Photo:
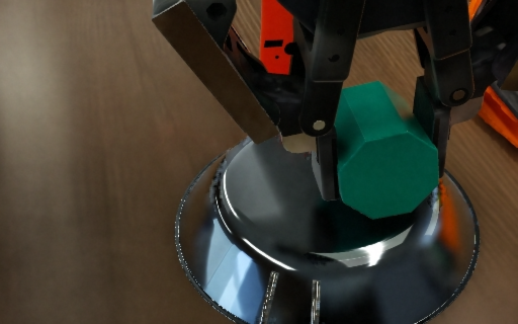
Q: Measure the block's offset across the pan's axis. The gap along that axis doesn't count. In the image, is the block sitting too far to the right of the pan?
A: Yes
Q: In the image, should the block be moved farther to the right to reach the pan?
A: No
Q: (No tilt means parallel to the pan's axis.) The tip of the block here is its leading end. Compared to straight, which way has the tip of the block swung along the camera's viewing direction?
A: Toward the camera
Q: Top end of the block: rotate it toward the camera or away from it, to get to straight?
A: Toward
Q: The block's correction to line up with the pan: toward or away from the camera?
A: Away
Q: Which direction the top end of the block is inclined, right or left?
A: It is inclined to the left.
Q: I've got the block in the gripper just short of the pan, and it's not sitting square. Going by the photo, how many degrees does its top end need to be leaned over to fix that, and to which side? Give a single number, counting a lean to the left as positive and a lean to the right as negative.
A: -6°
